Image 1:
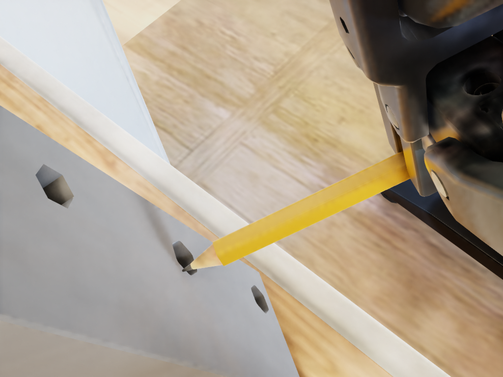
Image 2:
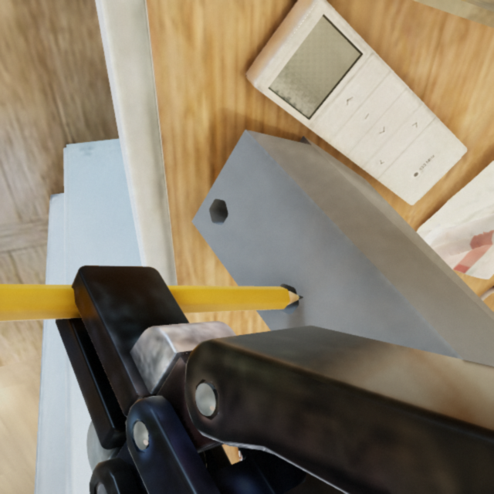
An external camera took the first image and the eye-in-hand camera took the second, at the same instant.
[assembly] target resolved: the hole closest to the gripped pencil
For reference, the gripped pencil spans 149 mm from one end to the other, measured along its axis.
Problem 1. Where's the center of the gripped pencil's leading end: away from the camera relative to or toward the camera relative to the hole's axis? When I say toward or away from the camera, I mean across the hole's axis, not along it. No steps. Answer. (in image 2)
toward

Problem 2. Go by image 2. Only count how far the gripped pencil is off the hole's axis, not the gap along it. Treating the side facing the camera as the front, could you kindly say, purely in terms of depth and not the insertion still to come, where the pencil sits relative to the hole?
In front of it

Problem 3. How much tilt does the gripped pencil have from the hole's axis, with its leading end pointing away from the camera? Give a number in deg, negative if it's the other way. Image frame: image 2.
-2

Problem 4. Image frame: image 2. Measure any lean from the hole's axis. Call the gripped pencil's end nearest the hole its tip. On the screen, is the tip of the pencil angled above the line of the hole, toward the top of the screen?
No

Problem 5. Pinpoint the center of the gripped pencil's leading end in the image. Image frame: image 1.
[182, 271]

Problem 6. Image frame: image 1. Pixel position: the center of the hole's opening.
[185, 257]

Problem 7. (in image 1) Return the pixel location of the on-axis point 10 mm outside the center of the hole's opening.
[213, 240]

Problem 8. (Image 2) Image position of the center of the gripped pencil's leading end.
[302, 297]

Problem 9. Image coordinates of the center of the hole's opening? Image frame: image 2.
[286, 298]

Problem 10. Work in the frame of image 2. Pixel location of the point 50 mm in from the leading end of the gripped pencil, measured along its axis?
[195, 299]

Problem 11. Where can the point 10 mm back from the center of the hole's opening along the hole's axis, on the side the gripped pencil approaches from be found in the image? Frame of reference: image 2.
[269, 302]

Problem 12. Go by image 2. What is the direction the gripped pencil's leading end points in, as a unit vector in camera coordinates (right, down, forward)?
[0.71, 0.07, 0.70]

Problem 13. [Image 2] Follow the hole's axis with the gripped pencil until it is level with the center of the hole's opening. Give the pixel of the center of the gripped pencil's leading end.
[303, 297]

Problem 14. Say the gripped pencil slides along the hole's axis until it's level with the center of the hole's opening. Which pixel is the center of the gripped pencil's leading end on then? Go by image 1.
[181, 271]

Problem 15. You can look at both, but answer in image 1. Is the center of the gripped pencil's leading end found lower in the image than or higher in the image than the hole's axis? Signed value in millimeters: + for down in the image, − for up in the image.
3

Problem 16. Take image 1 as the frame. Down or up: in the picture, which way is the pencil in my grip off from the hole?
down
